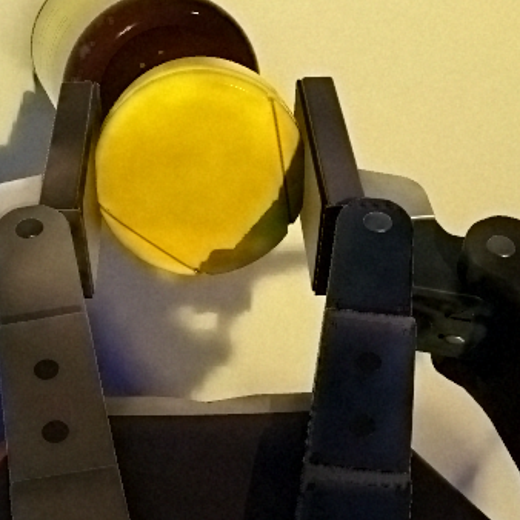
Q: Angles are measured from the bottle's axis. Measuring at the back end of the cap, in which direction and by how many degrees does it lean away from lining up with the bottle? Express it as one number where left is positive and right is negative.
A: +17°
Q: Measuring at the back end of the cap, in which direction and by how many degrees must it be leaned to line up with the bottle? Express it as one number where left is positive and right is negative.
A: -17°
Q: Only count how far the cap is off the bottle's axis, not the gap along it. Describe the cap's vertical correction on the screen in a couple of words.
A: Move it up
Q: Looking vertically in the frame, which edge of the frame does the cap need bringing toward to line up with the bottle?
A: The top edge
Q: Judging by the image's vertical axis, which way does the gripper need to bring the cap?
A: Up
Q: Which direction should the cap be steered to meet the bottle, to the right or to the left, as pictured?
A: It should be steered to the right.
